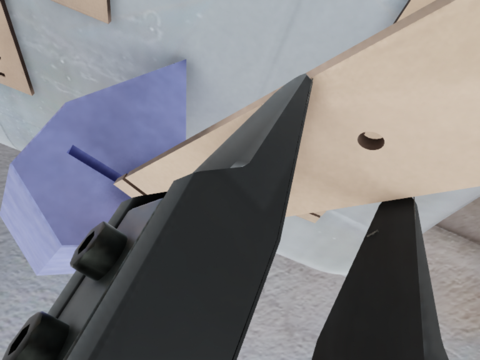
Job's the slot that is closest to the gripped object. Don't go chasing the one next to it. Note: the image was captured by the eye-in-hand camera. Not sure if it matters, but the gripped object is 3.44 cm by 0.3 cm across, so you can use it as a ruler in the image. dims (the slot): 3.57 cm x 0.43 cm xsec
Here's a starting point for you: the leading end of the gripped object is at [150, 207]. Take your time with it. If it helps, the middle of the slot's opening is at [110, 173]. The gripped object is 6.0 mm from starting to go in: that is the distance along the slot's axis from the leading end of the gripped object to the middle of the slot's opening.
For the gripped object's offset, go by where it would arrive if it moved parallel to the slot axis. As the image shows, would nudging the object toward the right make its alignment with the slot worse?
Yes
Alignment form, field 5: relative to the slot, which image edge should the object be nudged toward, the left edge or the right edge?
Left edge
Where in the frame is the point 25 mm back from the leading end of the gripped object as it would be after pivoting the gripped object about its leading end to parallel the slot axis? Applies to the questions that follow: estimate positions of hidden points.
[176, 185]
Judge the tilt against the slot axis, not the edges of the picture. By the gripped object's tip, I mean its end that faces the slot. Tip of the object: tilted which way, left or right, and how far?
4° to the left
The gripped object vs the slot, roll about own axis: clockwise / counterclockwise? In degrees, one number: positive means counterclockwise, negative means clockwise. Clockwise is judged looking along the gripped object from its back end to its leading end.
-3
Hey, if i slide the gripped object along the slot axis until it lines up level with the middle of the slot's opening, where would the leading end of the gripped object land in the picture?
[144, 211]
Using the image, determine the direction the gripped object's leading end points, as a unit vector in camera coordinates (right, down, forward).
[-0.61, 0.19, 0.77]
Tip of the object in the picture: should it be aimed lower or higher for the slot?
lower
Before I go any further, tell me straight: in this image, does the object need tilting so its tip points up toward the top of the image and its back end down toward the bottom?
No
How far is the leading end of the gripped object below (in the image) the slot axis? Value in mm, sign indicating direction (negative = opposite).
13.2
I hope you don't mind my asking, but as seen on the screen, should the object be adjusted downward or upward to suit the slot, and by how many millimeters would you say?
Upward, 13.2 mm
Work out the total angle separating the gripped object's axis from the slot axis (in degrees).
10
